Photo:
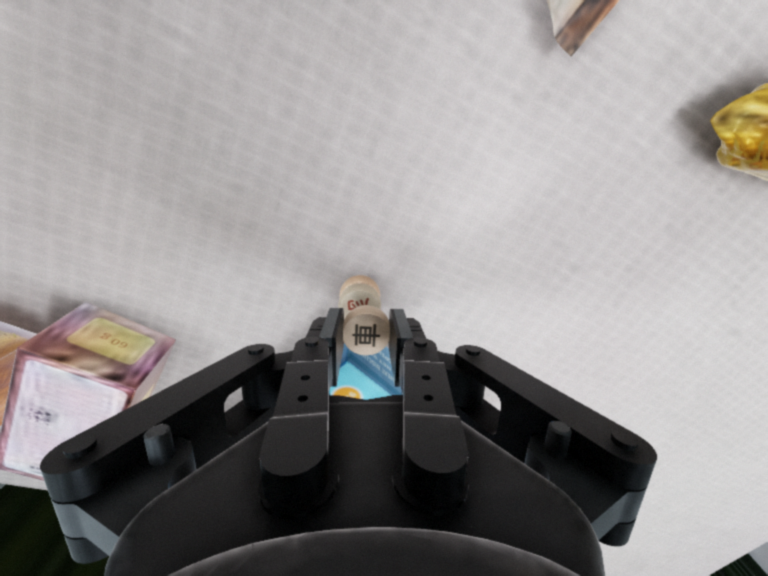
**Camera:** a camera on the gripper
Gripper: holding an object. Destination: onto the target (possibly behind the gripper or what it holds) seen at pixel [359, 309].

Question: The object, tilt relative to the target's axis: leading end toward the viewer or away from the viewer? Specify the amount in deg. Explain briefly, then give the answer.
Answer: If it were straight, the object would be seen about 33° from end-on
It's seen about 28° from end-on
Its rear end leans 33 - 28 = 5° toward the viewer, so its leading end points away from the viewer
So: 5° away
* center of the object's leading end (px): [366, 325]
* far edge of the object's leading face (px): [366, 345]
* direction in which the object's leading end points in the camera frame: [-0.04, -0.35, 0.93]
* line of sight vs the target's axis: 30°
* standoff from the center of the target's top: 16.6 mm
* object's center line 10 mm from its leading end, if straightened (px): [366, 336]
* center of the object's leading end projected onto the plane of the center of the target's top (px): [366, 309]
